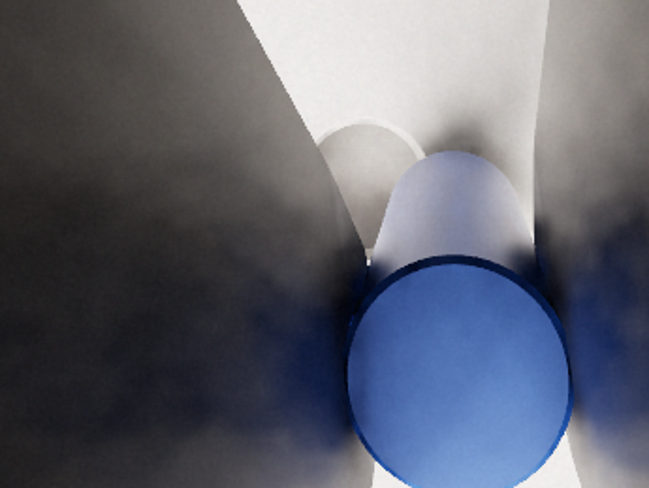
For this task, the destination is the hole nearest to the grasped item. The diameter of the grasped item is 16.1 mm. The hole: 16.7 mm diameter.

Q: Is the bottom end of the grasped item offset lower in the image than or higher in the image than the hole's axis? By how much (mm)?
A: Lower, 3 mm
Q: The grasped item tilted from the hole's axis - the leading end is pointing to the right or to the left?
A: Right
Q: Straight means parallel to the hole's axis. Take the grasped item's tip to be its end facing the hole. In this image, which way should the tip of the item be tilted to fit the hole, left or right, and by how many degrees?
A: Left, 6.0 degrees
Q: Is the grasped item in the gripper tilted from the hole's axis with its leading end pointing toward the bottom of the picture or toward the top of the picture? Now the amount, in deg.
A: Up, 8.7 deg
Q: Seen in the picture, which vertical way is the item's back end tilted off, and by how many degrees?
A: Down, 8.7°
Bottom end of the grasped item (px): (454, 218)
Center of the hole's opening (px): (365, 188)
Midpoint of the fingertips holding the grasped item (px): (447, 298)
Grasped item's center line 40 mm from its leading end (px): (456, 330)
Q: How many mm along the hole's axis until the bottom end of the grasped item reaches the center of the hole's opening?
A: Hard to tell from nearly end-on: roughly 0 to 13 mm. A side view would help.
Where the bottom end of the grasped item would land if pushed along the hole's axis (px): (451, 216)
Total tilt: 10.6 deg
